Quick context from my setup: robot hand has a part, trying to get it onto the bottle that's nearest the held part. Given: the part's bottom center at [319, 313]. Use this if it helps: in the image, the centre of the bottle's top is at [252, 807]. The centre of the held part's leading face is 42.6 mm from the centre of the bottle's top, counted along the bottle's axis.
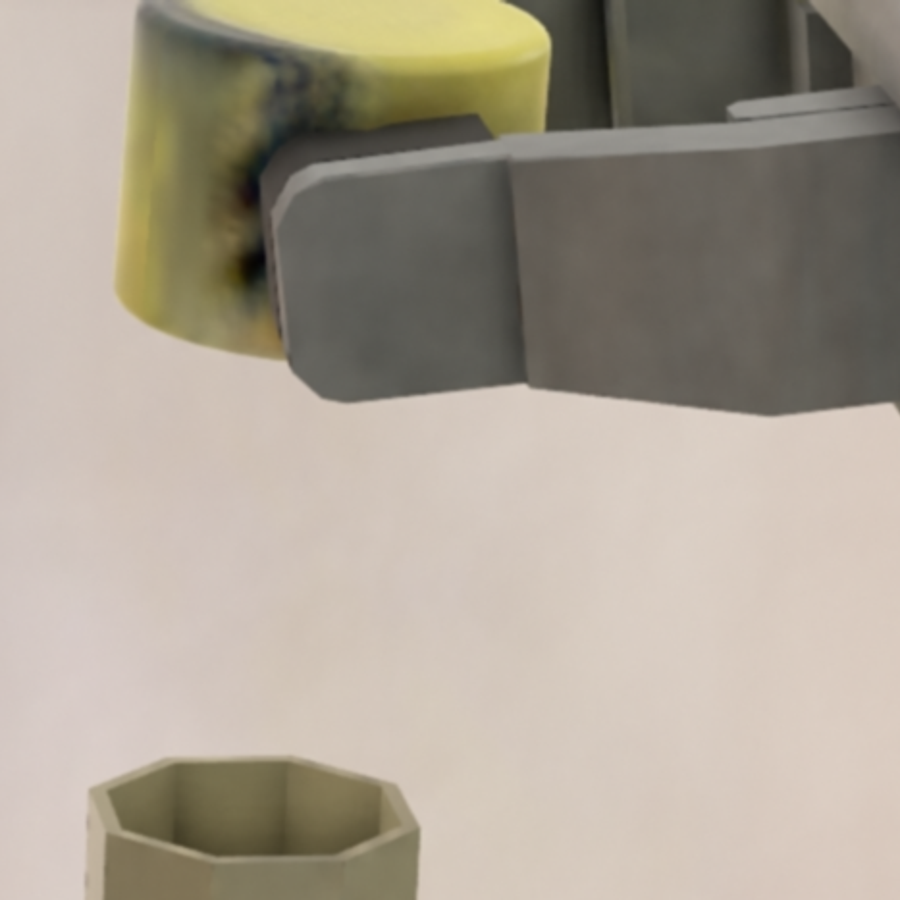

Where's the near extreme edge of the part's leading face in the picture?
[317, 369]
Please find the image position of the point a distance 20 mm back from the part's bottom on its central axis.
[338, 72]
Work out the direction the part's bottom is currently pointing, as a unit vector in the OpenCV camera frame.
[-0.07, 0.94, 0.33]
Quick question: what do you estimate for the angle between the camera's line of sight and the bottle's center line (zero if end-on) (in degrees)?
70.5°
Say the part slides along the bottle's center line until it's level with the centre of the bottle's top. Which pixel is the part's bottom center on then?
[297, 808]
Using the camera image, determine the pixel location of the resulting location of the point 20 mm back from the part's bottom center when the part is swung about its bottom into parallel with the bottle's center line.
[330, 71]
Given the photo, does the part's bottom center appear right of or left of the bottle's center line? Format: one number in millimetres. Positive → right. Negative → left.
4
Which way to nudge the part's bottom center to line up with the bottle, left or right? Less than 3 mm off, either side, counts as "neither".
Left
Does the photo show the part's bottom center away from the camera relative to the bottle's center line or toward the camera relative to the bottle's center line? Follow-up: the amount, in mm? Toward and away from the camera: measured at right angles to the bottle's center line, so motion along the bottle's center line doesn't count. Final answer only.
0 mm
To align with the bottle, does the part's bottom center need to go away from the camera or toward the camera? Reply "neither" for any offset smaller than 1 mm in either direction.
neither
